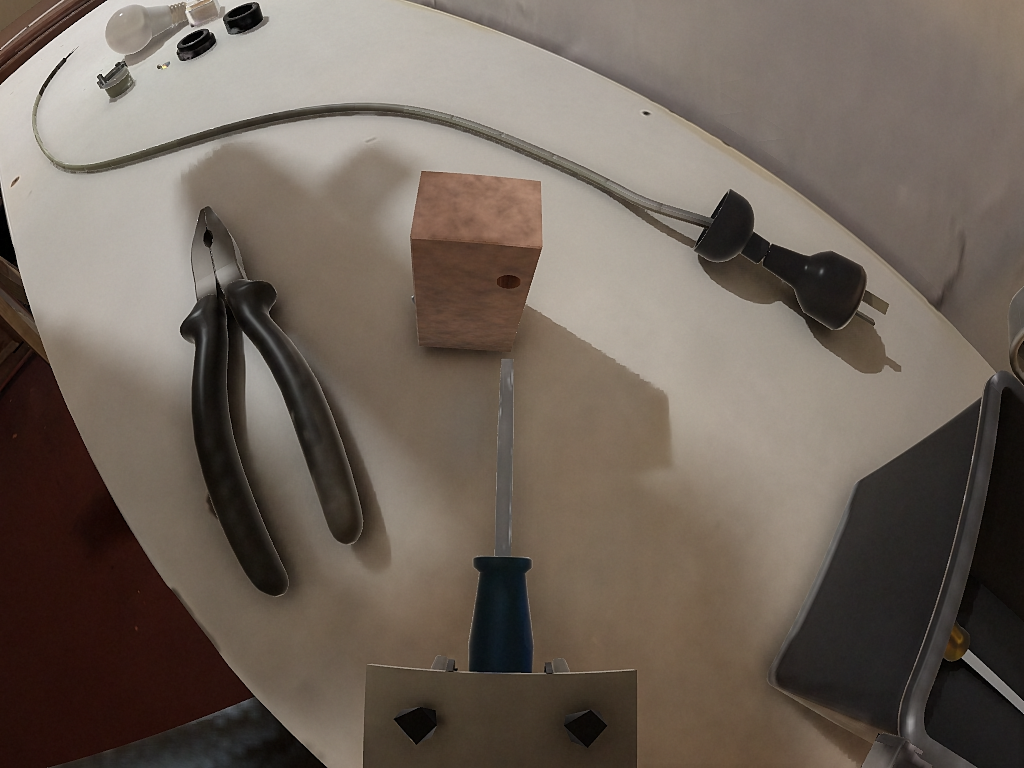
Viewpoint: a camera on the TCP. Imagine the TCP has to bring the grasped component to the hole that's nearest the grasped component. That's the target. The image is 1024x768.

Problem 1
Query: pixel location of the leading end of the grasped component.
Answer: (507, 359)
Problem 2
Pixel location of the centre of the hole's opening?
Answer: (508, 282)
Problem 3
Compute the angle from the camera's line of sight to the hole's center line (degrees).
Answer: 56 deg
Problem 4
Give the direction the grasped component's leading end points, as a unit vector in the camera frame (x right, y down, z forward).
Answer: [0.02, -0.93, 0.36]
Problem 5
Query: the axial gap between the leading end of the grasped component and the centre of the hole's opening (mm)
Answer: 27.5 mm
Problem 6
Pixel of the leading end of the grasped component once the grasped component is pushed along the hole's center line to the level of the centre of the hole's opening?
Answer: (508, 291)
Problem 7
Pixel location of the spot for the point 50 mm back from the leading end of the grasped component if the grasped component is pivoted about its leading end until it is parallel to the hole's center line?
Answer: (504, 506)
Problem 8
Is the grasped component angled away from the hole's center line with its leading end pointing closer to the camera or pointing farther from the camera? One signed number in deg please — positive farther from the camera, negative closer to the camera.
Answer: -1
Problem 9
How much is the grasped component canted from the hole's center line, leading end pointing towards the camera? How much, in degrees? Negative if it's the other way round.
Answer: 1
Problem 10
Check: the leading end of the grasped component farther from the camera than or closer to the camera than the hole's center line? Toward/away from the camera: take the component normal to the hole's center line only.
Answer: Farther
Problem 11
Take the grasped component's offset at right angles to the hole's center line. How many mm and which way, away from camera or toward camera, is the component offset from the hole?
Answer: 6.0 mm away from the camera.
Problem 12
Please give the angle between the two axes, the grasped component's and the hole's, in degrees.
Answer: 1 deg
